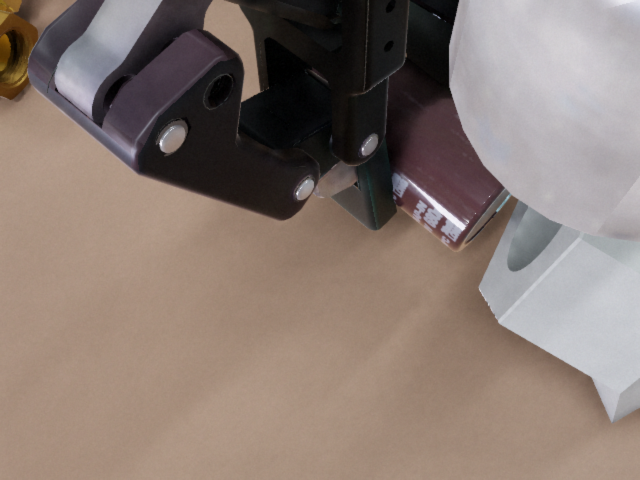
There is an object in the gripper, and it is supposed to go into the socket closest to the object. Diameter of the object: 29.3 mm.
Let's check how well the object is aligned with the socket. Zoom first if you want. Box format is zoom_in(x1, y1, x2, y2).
zoom_in(270, 60, 640, 430)
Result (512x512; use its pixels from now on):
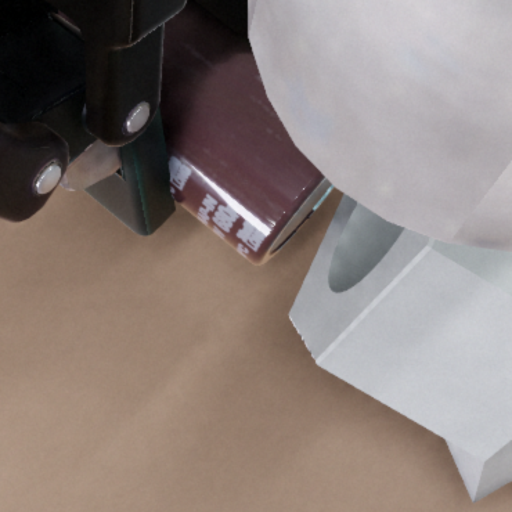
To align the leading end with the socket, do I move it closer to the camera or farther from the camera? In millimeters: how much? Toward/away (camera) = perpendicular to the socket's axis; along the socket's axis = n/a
closer, 12 mm
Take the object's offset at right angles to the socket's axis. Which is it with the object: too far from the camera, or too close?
Too far from the camera, 12 mm.
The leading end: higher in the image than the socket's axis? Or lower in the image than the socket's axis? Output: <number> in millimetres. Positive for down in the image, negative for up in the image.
5
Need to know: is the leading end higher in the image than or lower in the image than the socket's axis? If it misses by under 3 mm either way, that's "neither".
lower
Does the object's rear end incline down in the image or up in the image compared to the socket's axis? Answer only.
up
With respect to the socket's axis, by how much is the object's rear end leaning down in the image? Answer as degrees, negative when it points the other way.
-8
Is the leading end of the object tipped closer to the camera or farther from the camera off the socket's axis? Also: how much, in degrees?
closer, 18°
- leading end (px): (313, 203)
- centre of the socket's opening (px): (382, 210)
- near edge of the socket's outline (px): (407, 224)
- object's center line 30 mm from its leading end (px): (180, 96)
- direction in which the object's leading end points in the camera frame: [0.74, 0.63, -0.21]
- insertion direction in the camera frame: [0.86, 0.50, 0.09]
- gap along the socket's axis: 8 mm
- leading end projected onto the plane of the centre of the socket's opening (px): (350, 225)
